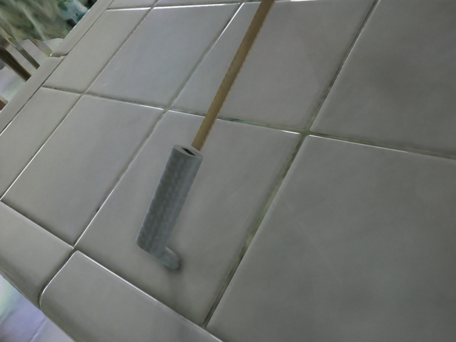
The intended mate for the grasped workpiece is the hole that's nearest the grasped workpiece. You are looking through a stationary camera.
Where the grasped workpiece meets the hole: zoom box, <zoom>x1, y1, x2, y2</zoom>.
<zoom>150, 100, 250, 200</zoom>
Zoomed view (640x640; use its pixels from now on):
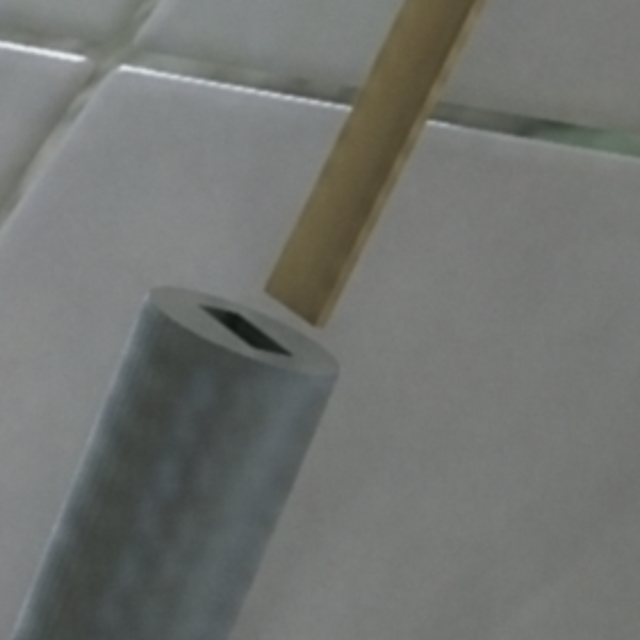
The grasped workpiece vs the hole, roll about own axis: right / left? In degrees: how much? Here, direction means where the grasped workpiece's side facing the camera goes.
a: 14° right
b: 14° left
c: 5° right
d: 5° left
a
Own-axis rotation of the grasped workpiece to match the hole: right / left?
Left
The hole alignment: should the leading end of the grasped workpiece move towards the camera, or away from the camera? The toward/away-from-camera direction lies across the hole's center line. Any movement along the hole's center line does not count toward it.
Away
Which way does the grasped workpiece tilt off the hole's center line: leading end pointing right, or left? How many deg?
4° left
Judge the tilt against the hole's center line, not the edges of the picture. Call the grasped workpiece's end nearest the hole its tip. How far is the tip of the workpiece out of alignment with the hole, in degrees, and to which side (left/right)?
4 degrees, left
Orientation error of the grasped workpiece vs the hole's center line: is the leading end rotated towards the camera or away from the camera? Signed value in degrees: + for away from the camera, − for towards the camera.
1
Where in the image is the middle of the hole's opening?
[245, 330]
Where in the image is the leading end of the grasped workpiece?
[293, 309]
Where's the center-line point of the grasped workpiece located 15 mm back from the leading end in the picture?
[387, 118]
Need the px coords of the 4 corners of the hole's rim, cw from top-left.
[195, 303], [237, 312], [295, 357], [253, 348]
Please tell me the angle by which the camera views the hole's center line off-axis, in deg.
77
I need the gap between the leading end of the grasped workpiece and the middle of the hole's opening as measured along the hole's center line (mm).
3.3
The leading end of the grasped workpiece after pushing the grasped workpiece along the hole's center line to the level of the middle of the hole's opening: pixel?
[275, 351]
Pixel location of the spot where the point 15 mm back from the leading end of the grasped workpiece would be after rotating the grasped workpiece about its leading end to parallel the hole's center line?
[374, 111]
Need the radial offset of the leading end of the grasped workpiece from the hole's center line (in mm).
3.7
